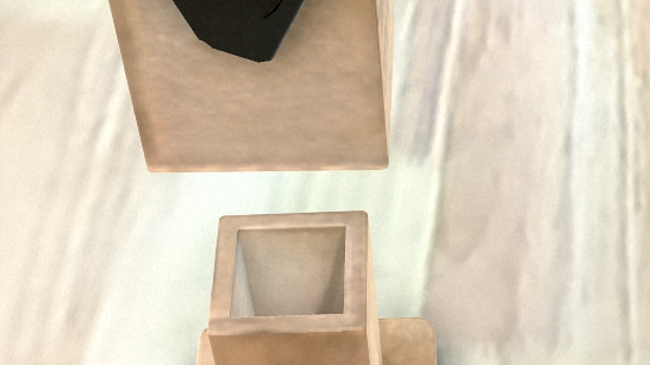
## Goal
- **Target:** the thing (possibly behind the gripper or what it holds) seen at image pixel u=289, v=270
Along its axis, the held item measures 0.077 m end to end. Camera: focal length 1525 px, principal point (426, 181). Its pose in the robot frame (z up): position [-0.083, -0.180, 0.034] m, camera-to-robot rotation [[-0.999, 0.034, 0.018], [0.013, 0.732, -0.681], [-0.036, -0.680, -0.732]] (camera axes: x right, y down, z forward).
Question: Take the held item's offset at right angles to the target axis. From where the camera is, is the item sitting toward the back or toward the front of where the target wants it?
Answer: back

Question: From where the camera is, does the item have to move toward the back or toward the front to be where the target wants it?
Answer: front

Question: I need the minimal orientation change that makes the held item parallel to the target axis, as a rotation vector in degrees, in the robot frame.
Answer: [0, 0, 0]

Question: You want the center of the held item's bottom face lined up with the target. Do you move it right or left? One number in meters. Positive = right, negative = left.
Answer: -0.003

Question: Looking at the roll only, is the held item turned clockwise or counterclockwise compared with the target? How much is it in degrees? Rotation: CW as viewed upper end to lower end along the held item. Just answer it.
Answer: 1.4° clockwise

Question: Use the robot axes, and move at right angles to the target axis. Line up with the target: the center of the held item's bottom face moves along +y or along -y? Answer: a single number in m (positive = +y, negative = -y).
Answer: 0.016

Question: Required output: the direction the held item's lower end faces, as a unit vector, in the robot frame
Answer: [0.00, 0.01, -1.00]

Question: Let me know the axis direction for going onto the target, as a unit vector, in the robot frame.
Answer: [0.00, 0.00, -1.00]
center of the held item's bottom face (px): (276, 92)
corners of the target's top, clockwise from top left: (217, 212), (369, 207), (367, 331), (204, 336)
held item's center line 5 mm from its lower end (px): (274, 72)
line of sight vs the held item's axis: 47.2°
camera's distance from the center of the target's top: 30.4 cm
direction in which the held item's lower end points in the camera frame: [0.03, 0.69, 0.73]
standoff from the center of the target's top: 0.034 m
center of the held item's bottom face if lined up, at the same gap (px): (270, 152)
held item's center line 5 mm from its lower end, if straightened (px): (273, 72)
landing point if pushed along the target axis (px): (294, 210)
